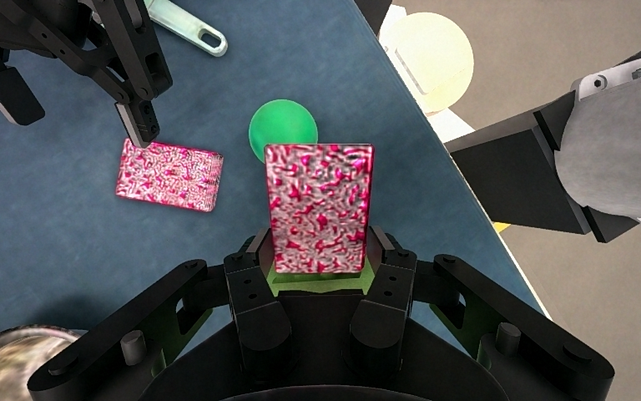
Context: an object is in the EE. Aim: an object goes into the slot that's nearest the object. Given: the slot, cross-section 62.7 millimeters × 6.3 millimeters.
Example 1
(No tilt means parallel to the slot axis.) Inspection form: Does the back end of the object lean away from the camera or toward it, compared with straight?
The back end leans 4° away from the camera.

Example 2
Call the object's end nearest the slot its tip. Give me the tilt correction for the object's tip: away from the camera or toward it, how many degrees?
Away from the camera, 4°

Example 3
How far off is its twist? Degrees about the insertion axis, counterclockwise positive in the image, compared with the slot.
-3

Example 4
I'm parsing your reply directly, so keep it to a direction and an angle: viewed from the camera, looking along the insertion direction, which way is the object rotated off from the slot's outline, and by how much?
clockwise 3°

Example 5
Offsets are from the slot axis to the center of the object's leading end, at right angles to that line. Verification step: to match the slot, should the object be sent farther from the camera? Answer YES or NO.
NO

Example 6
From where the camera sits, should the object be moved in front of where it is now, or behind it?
in front

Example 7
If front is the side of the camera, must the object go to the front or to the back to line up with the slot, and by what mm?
To the front, 2.2 mm.

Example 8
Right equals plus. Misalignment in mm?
1.9 mm
